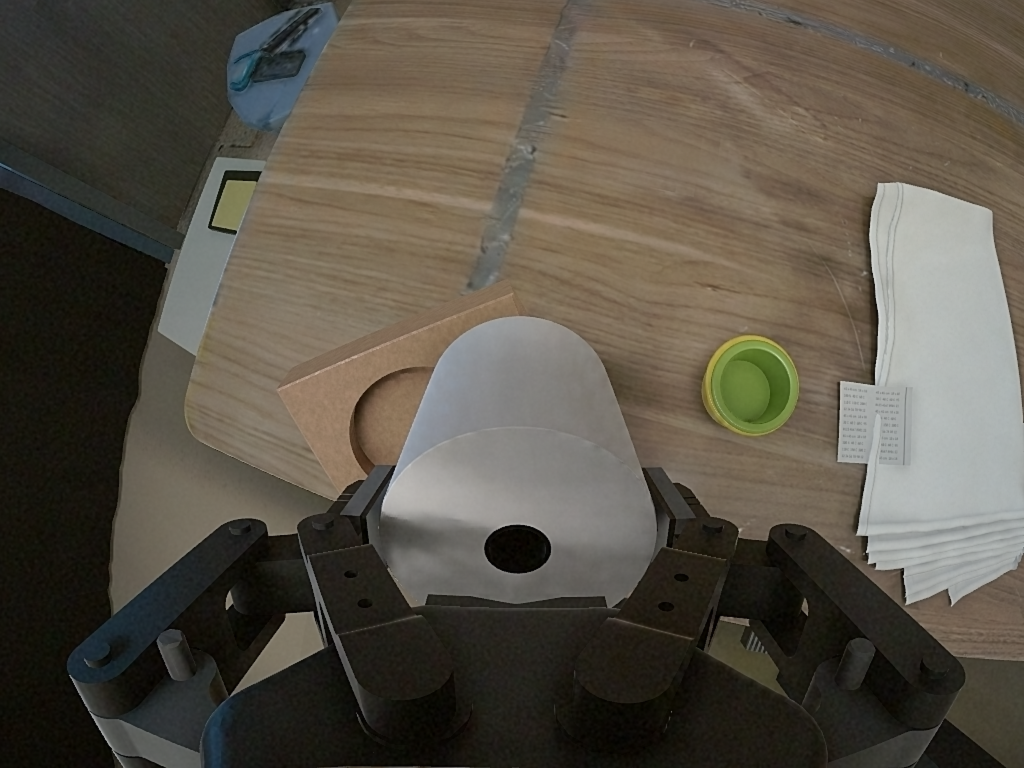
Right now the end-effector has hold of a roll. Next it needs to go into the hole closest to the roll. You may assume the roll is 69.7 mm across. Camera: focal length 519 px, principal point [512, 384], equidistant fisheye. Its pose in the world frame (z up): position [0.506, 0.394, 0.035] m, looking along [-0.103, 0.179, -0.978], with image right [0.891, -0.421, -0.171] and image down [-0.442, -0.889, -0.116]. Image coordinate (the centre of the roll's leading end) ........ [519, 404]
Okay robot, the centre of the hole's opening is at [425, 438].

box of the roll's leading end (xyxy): [428, 315, 610, 479]
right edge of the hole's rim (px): [503, 435]
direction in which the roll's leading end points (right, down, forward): [0.02, -0.41, 0.91]
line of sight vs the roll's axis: 26 deg
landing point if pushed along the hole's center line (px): [512, 375]
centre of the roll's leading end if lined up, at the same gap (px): [422, 473]
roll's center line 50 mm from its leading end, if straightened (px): [538, 479]
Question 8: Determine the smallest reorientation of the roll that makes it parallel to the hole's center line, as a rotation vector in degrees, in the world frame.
[3, 5, 3]
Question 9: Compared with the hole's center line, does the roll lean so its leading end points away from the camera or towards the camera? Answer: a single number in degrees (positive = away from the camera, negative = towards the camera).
0
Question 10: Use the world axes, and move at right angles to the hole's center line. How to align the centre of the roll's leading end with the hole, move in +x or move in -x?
-x
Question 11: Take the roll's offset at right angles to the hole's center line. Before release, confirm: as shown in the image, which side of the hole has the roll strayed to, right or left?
Right
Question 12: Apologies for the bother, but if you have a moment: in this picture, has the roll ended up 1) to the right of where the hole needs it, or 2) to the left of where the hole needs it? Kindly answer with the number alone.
1
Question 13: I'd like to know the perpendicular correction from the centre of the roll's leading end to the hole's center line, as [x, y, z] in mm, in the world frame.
[-48.4, -7.4, -5.1]
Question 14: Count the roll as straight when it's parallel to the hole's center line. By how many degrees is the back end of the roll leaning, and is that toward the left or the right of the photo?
7°, toward the left.
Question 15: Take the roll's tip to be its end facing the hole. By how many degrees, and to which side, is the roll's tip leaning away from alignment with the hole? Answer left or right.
7 degrees, right
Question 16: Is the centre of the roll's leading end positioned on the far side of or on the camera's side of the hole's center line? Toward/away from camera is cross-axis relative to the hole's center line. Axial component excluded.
camera's side
